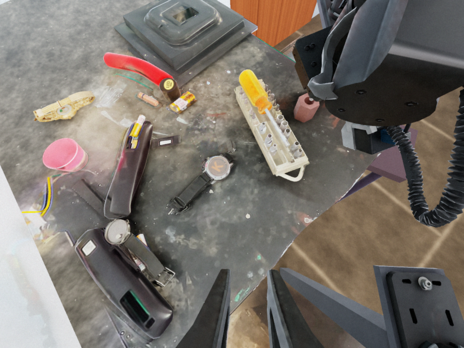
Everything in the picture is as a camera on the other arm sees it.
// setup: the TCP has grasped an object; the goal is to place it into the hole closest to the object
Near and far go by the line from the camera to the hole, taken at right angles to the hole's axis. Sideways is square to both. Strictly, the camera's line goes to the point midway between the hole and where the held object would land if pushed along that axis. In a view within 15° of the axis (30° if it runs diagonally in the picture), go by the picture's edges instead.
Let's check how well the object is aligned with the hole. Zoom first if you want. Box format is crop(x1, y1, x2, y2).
crop(240, 50, 340, 150)
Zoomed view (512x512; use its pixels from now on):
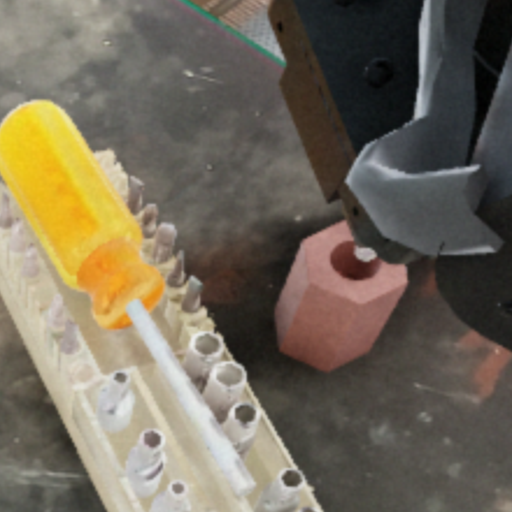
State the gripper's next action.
Tilt the object's rear end 8° to the left and 15° away from the viewer, pivoting on its bottom. Move the object 3 mm away from the viewer. Then slide it straight in.
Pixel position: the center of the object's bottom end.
(365, 251)
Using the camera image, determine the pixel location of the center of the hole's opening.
(355, 260)
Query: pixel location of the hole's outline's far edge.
(364, 242)
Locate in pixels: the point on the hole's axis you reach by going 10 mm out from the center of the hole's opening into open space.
(366, 238)
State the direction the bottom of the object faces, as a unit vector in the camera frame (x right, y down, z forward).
[0.03, 0.07, 1.00]
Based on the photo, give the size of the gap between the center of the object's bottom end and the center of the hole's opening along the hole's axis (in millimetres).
8 mm
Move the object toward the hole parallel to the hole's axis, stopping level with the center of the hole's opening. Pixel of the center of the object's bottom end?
(356, 269)
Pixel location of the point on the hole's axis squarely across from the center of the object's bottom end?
(364, 242)
